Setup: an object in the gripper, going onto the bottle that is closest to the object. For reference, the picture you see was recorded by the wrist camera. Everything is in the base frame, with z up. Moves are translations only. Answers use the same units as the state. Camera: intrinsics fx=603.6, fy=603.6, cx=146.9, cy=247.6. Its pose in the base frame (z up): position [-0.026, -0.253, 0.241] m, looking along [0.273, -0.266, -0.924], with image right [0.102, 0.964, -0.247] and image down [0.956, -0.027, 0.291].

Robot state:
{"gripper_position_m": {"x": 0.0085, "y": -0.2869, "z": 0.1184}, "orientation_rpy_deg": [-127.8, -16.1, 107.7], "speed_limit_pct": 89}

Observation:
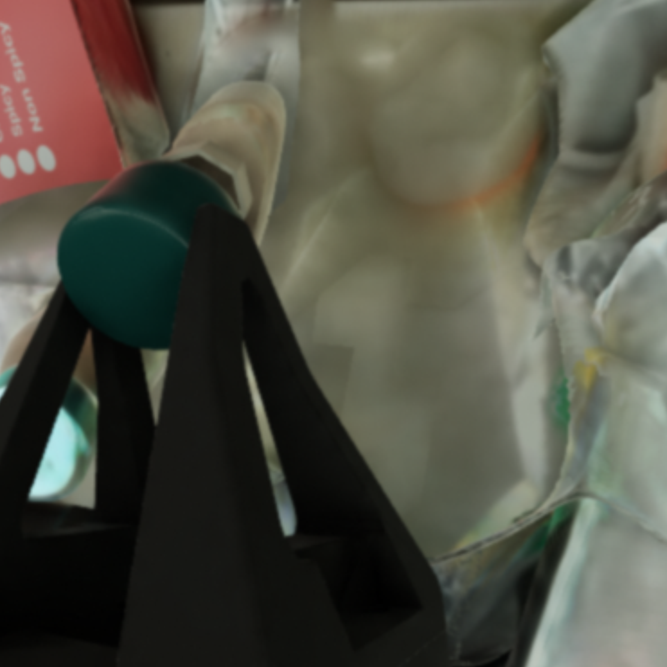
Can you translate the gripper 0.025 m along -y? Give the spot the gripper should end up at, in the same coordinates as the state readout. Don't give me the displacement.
{"x": 0.0085, "y": -0.3119, "z": 0.1184}
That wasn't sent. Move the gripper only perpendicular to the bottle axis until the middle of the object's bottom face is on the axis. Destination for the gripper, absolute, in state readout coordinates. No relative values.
{"x": 0.0082, "y": -0.2871, "z": 0.1184}
